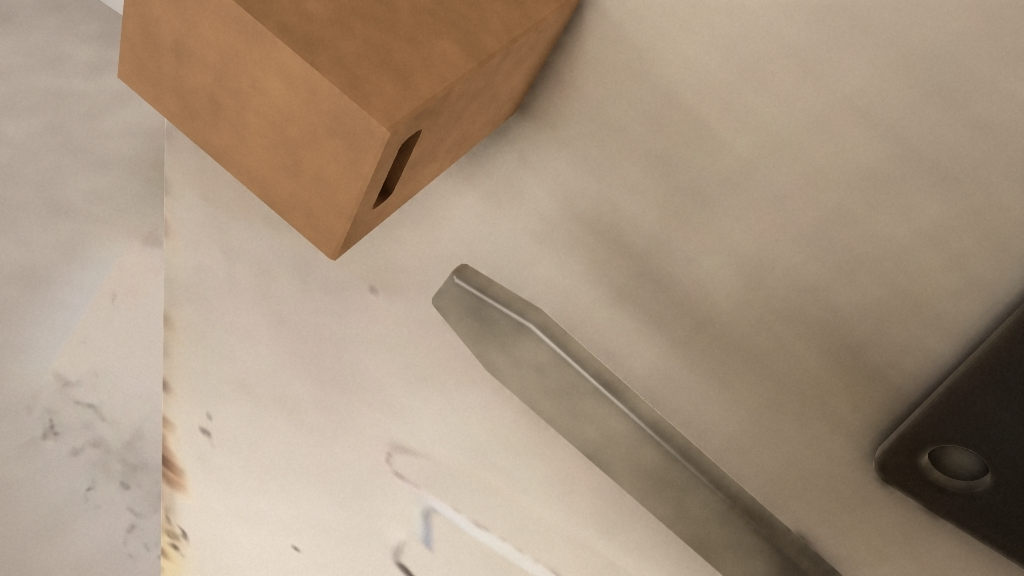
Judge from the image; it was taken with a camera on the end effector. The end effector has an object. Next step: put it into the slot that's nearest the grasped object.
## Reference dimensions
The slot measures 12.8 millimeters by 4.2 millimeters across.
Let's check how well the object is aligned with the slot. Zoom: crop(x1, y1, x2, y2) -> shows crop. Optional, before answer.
crop(220, 70, 680, 530)
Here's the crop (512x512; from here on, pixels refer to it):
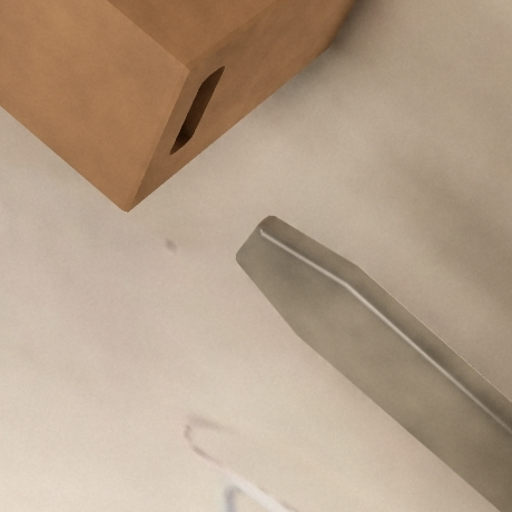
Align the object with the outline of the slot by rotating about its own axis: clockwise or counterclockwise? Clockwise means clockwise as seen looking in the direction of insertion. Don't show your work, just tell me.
Counterclockwise
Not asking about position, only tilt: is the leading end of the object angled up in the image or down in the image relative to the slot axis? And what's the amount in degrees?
Up, 1 degree
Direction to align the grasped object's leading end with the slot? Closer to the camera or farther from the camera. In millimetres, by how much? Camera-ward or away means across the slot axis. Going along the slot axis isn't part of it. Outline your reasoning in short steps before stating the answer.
Leading end at x=250, y=234, slot at x=196, y=112
Gap along the axis ≈ 12.2 mm
Pushed straight in, it lands at x=163, y=160
Its miss has a component of 6.2 px farther from the camera
Scale that way ≈ 2.3 px/mm
Offset = 6.2 / 2.3 = 2.7 mm
Answer: Closer, 2.7 mm
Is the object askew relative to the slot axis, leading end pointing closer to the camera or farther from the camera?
Closer
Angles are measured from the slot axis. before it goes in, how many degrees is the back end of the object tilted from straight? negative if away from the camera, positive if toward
-4°
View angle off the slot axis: 76 degrees
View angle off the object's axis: 87 degrees
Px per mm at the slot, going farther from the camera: 2.4
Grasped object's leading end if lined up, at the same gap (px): x=286, y=187
